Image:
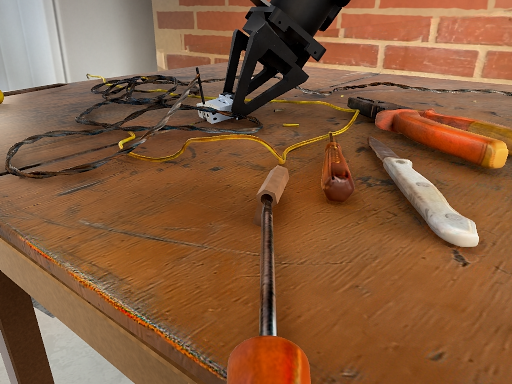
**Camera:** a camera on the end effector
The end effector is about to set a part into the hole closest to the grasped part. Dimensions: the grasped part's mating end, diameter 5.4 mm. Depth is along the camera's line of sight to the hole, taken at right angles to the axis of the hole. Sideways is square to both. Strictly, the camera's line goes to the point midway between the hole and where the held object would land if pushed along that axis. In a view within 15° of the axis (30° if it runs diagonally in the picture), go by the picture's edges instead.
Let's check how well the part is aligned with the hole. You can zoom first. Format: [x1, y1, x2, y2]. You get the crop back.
[210, 140, 310, 240]
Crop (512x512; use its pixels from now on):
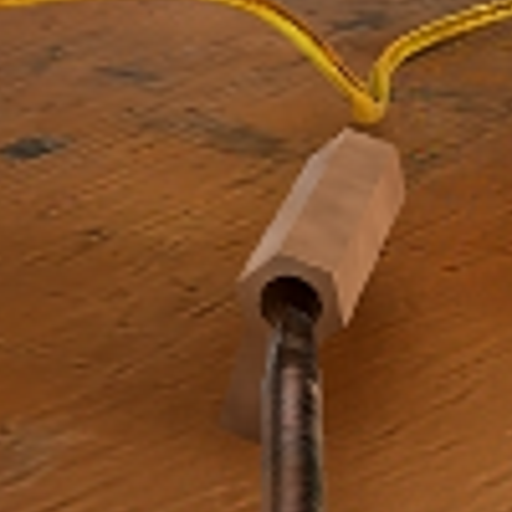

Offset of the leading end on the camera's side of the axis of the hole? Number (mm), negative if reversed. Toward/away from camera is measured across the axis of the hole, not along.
-0.1

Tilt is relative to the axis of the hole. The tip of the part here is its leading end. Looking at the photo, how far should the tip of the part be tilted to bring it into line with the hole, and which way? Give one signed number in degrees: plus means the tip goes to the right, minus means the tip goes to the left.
11°

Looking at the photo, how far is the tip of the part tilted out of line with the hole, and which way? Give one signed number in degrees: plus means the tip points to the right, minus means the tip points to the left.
-11°

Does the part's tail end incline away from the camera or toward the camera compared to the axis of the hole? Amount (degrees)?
6° toward

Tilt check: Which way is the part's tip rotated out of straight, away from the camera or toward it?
The tip is rotated 6° away from the camera.
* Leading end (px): (291, 310)
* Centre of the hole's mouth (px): (290, 305)
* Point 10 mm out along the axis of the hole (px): (268, 347)
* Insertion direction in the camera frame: [0.24, -0.39, 0.89]
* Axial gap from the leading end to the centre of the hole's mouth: 0.9 mm
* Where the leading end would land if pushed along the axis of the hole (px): (293, 307)
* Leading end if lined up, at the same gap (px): (288, 308)
